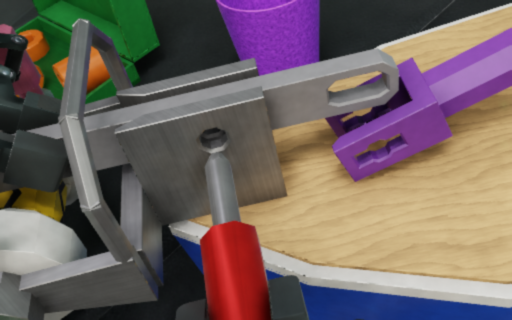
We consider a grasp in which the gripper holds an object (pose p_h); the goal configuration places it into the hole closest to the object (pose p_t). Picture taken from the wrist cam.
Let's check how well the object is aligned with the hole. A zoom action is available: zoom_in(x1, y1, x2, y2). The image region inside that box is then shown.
zoom_in(130, 70, 260, 200)
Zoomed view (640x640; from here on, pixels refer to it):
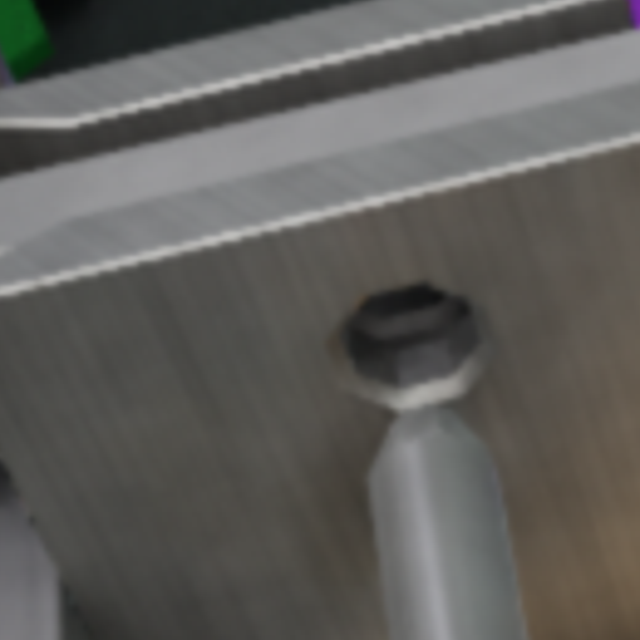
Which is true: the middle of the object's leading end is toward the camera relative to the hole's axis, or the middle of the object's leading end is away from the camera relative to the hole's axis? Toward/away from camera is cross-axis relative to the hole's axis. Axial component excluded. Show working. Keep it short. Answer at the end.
Leading end at (424, 425), hole at (412, 345)
Gap along the axis ≈ 9.5 mm
Pushed straight in, it lands at (412, 327)
Its miss has a component of 18.4 px toward the camera
Scale that way ≈ 10.63 px/mm
Offset = 18.4 / 10.63 = 1.7 mm
So: Toward
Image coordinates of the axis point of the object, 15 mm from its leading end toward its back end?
(452, 595)
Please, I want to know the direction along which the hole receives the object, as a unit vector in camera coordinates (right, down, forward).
[-0.13, -0.71, 0.69]
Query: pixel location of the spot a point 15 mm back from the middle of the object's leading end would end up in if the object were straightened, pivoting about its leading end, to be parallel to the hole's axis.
(445, 594)
